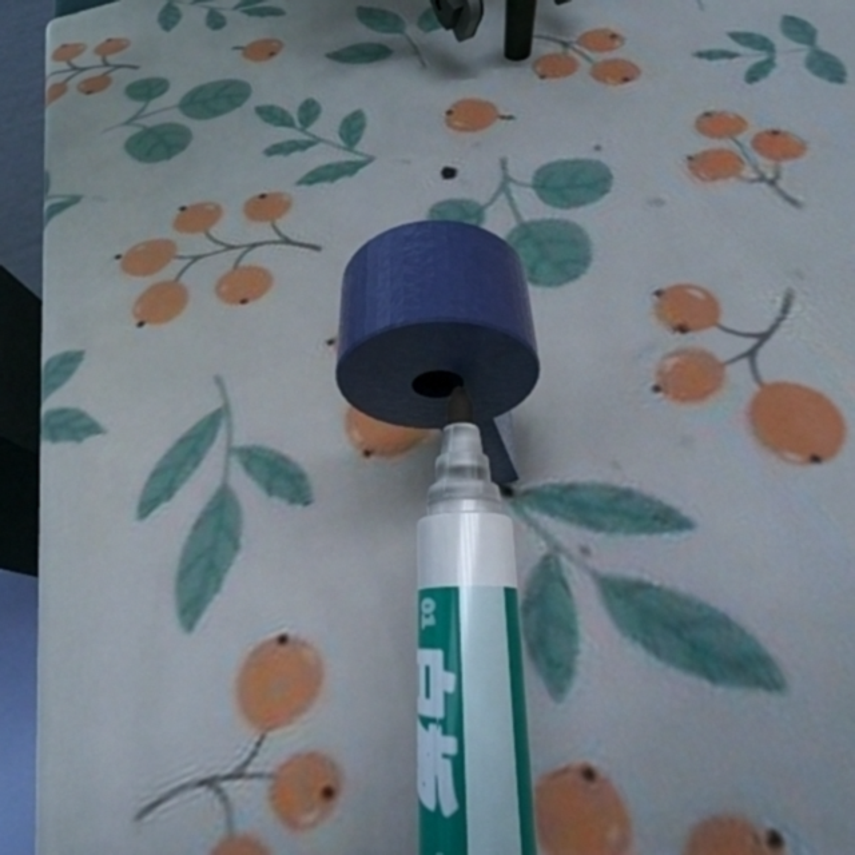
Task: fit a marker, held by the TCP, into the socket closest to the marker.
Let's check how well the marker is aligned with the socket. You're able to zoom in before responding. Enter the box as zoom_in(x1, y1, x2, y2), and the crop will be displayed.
zoom_in(340, 330, 600, 590)
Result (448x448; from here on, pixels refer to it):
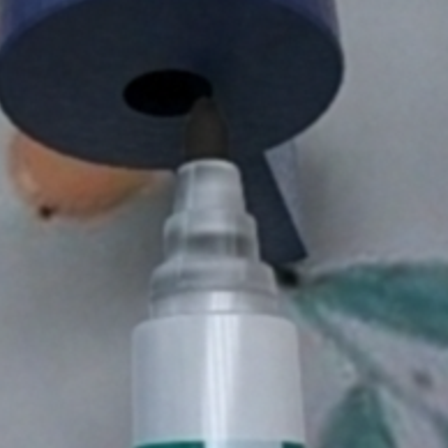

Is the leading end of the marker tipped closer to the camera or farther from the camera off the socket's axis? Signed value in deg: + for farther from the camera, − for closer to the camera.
-4

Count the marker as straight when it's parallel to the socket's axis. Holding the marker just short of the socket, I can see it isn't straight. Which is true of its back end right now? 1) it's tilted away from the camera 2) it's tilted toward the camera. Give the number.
1
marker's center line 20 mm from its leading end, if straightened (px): [215, 270]
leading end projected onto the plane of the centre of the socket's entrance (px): [204, 93]
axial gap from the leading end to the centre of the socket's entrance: 1.0 mm
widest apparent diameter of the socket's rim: 91 px
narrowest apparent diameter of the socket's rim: 47 px
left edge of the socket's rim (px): [122, 97]
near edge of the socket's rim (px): [165, 69]

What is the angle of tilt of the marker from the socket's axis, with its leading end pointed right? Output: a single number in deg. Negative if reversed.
1

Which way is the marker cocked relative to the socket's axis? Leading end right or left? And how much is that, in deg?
1 degree right
